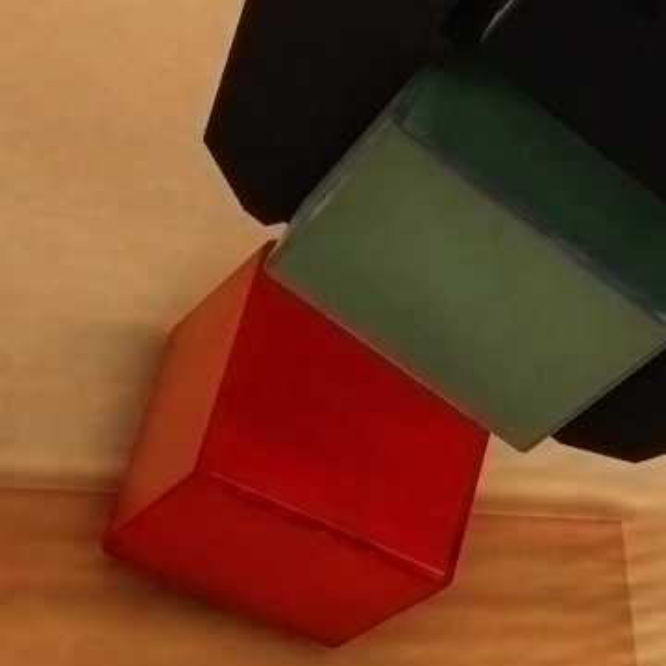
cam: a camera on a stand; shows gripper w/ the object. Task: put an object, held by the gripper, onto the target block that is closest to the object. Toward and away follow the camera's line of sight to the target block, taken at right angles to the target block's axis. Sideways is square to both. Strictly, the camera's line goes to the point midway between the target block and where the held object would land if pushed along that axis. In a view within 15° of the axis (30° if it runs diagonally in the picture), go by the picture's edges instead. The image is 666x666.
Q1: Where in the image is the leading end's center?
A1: (459, 249)
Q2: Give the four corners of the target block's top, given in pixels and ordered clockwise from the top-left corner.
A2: (272, 230), (517, 345), (455, 590), (195, 478)
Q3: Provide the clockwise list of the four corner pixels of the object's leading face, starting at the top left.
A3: (396, 47), (645, 230), (524, 459), (256, 270)
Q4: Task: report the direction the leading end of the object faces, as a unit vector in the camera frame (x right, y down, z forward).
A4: [-0.43, 0.34, 0.84]
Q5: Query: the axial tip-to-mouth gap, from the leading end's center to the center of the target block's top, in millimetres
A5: 36.5 mm
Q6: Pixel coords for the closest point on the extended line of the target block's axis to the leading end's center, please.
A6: (531, 288)
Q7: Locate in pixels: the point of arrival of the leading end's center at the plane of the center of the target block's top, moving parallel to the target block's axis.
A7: (297, 375)
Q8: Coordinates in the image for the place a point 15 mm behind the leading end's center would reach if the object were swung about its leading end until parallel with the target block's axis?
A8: (538, 187)
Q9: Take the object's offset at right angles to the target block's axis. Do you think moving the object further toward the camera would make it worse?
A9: Yes
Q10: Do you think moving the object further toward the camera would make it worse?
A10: Yes
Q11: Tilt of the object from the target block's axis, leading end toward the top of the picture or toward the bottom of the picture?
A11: down
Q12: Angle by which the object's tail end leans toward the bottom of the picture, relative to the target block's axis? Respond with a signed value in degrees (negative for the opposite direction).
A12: -3
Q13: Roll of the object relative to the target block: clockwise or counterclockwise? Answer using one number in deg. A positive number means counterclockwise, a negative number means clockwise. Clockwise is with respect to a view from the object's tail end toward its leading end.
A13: -14
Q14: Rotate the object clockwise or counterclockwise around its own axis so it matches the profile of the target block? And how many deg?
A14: counterclockwise, 14°
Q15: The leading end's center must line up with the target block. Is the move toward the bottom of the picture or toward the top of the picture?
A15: down
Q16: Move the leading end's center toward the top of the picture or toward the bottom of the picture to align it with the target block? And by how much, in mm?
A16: down, 6.9 mm
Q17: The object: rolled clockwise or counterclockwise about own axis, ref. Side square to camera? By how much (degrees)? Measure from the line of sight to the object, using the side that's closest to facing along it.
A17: counterclockwise, 13°
